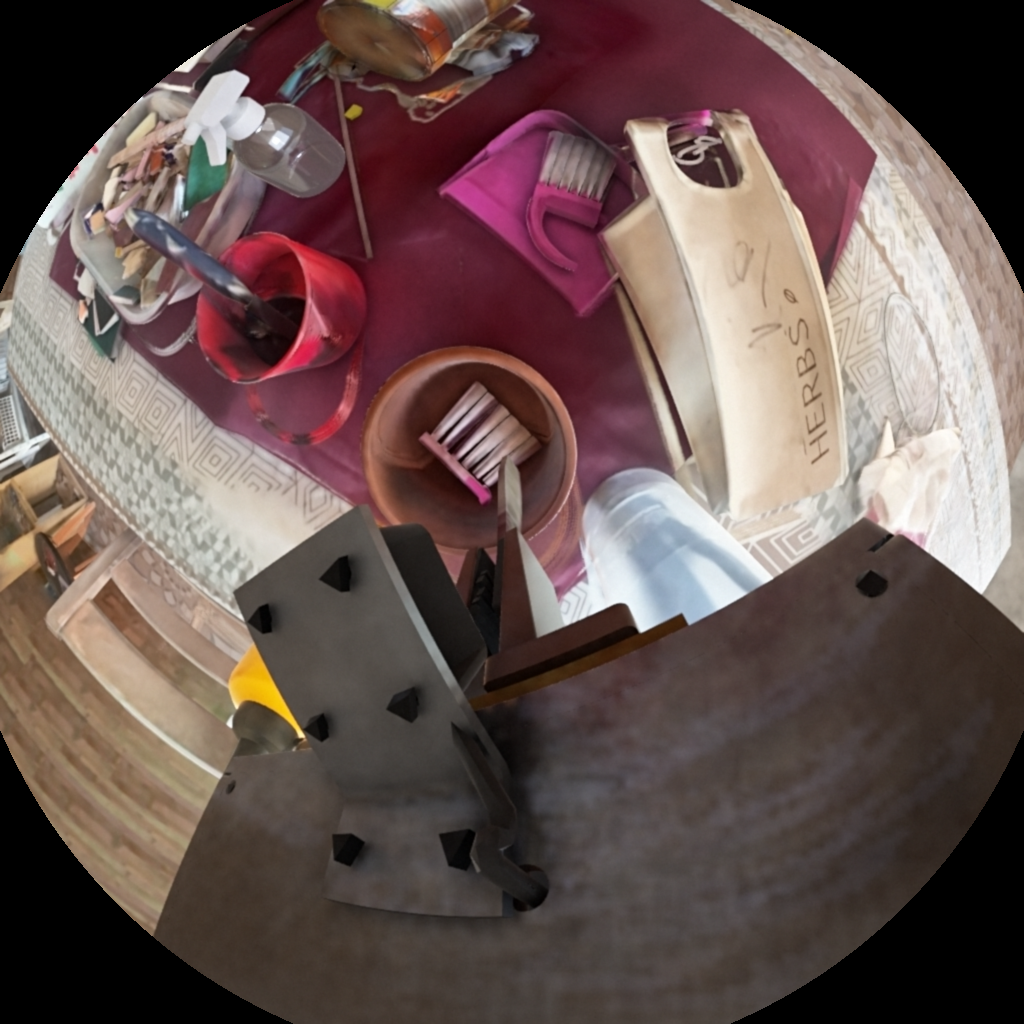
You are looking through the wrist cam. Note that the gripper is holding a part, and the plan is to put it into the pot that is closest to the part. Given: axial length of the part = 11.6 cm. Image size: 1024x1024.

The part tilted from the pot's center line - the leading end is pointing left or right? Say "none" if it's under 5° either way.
none

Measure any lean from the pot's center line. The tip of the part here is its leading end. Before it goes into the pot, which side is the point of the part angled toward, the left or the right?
It's angled toward the left.

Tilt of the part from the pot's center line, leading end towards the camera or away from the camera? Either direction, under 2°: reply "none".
towards

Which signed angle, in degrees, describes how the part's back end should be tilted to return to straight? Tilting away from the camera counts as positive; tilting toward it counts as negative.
-3°

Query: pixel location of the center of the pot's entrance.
[464, 460]

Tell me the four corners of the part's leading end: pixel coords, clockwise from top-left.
[501, 457], [507, 453], [519, 472], [513, 475]

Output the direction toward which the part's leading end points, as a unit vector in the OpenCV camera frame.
[0.00, -0.47, 0.88]

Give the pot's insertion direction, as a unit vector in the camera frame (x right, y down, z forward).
[0.02, -0.41, 0.91]

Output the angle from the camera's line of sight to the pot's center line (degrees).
19°

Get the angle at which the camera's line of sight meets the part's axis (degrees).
21°

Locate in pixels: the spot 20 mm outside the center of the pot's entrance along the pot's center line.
[458, 471]

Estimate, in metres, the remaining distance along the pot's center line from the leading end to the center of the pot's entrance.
0.0056 m

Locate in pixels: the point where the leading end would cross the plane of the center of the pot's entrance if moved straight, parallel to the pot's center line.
[511, 461]

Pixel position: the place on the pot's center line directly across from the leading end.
[462, 463]
